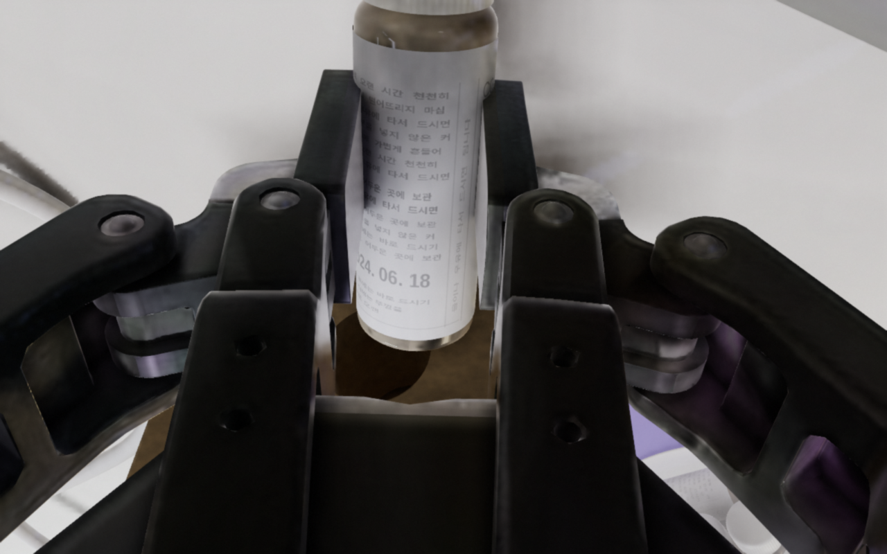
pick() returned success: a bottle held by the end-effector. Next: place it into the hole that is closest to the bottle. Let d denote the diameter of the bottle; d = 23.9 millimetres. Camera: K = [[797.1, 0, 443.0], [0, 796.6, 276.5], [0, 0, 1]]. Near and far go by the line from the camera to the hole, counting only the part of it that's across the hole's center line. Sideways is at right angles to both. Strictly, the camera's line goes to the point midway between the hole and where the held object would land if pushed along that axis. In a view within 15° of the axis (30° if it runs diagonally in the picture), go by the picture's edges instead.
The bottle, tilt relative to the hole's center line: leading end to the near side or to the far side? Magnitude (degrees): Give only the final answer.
Near side, 15°

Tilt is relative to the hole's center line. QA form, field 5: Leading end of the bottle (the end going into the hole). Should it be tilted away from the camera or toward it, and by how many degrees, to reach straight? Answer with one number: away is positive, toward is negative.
15°

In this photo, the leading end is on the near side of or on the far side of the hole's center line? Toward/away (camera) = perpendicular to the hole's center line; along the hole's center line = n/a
Near side

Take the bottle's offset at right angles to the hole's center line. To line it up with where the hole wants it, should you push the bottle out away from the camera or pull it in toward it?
Push out

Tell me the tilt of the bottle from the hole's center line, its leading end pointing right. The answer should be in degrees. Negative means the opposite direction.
-18
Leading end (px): (415, 319)
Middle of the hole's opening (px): (375, 352)
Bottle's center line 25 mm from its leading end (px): (419, 211)
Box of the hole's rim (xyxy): [320, 305, 430, 403]
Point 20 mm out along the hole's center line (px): (352, 302)
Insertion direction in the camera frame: [0.17, 0.59, 0.79]
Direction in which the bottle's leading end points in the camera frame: [-0.05, 0.83, 0.55]
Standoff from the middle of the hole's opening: 16.8 mm
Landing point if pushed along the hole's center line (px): (430, 360)
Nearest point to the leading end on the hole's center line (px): (356, 311)
